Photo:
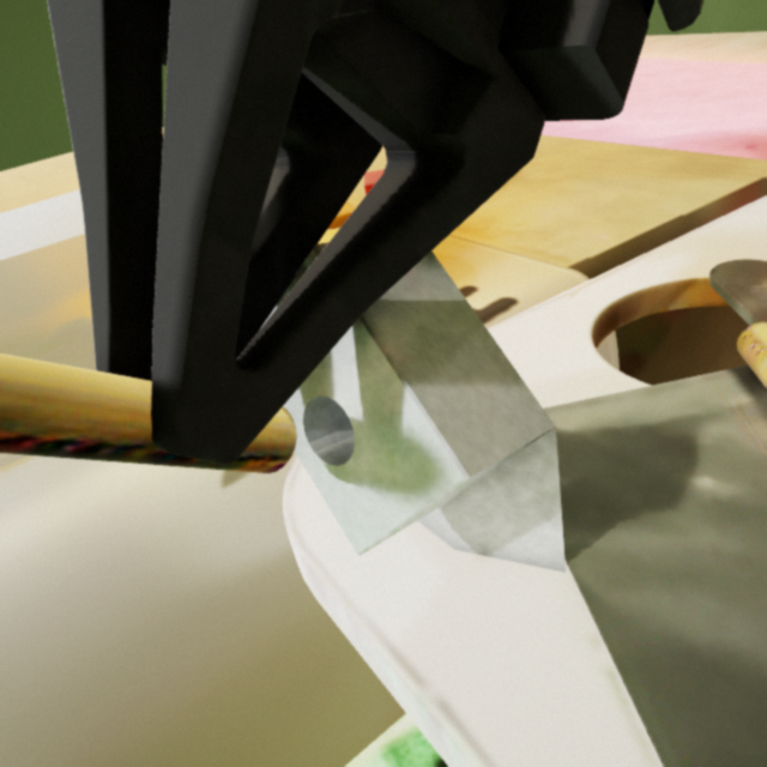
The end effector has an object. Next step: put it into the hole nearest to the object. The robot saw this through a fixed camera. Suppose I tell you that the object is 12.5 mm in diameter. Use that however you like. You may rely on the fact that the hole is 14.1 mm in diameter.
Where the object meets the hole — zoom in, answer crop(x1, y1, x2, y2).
crop(10, 290, 420, 700)
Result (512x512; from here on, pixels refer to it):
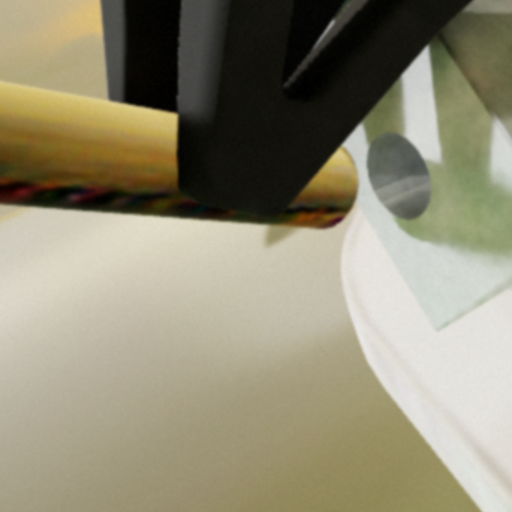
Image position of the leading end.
[330, 185]
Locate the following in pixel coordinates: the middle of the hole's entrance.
[397, 176]
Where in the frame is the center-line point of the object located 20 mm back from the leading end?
[218, 171]
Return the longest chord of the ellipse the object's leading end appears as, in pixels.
87
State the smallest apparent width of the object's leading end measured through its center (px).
61
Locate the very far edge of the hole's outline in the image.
[371, 186]
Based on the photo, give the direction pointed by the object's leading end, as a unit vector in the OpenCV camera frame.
[0.59, 0.15, 0.79]
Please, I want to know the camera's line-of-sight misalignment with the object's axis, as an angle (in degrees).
45
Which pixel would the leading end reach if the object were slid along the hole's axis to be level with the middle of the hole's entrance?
[396, 159]
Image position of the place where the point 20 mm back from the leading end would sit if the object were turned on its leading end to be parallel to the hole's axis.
[211, 233]
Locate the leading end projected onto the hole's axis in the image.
[332, 203]
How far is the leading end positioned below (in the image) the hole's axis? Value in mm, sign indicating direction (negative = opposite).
-2
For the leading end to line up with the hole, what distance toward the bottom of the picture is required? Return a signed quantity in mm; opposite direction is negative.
2
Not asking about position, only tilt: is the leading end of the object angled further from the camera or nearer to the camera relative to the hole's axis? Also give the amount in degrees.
13 deg further
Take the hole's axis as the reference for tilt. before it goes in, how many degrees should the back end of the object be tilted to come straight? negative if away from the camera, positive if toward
-13°
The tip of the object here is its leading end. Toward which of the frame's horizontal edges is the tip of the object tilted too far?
Toward the bottom edge
